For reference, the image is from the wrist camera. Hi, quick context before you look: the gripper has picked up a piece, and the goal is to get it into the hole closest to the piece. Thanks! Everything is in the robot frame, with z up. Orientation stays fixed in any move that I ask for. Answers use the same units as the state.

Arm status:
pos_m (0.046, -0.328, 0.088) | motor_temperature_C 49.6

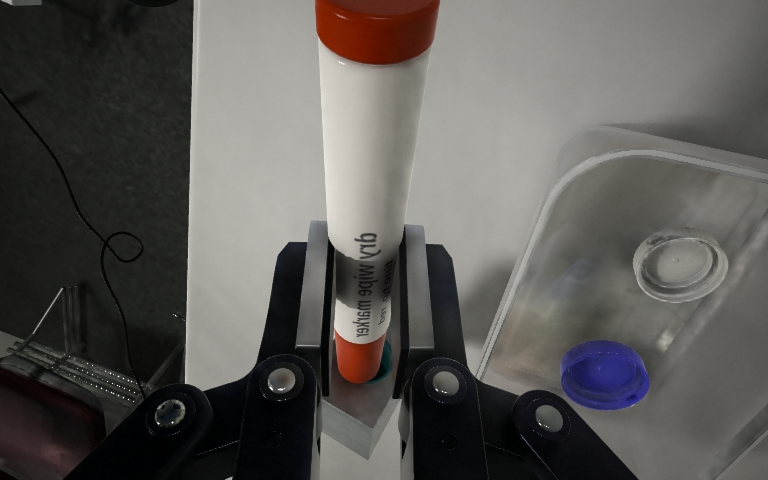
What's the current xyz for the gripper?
(0.046, -0.328, 0.088)

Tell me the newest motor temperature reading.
49.6 C
